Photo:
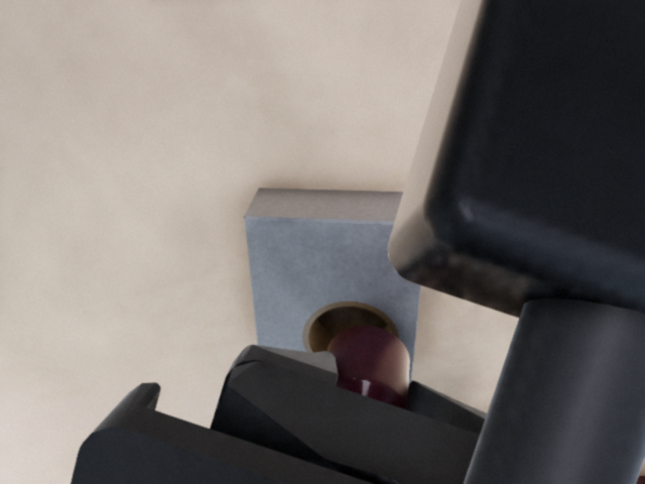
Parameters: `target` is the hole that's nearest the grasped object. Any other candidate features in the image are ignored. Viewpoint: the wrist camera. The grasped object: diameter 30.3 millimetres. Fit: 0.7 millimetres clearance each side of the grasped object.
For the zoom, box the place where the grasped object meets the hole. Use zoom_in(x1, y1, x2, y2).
zoom_in(250, 240, 450, 440)
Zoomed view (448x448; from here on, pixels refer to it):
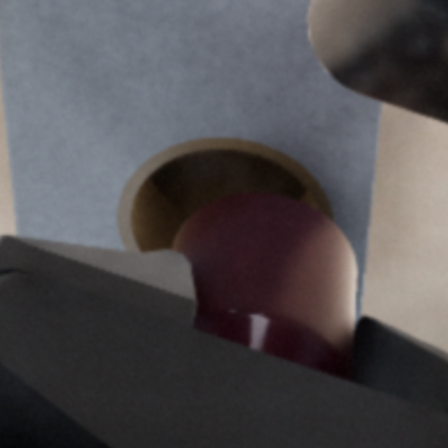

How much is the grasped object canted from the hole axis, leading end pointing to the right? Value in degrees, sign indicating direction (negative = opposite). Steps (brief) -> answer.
Leading end at (263, 265)
10 mm back along its center line: (257, 308)
If it were straight, that would be at (261, 310)
The difference has a component of 4.2 px to the left
At about 6.41 px/mm, that's 4.2 / 6.41 = 0.7 mm
Its rear end leans asin(0.7 / 10) = 4° that way, so its leading end points to the right
So: +4

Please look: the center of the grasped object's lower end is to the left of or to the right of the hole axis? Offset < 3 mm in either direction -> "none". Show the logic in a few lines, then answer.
Leading end at (263, 265), hole at (224, 225)
Gap along the axis ≈ 6.1 mm
Pushed straight in, it lands at (264, 240)
Its miss has a component of 40.2 px to the right
Scale that way ≈ 5.95 px/mm
Offset = 40.2 / 5.95 = 6.8 mm
So: right

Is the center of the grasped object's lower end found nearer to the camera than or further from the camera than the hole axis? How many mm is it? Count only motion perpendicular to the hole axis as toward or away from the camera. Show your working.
Leading end at (263, 265), hole at (224, 225)
Gap along the axis ≈ 6.1 mm
Pushed straight in, it lands at (264, 240)
Its miss has a component of 12.5 px further from the camera
Scale that way ≈ 4.57 px/mm
Offset = 12.5 / 4.57 = 2.7 mm
So: further, 2.7 mm
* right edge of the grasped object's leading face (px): (356, 276)
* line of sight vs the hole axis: 41°
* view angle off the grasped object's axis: 41°
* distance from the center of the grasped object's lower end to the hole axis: 7.3 mm
